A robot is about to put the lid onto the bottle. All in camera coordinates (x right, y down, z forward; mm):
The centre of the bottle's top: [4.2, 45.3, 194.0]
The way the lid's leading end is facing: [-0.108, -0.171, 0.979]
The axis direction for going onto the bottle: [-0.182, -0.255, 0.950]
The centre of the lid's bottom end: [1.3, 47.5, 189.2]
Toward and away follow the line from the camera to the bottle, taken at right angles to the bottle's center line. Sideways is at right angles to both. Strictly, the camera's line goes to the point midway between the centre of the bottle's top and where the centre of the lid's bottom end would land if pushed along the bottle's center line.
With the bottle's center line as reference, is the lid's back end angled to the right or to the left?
Left

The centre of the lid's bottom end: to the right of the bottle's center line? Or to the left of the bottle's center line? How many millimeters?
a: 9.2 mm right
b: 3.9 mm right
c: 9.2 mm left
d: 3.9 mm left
d

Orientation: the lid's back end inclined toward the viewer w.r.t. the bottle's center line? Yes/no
Yes
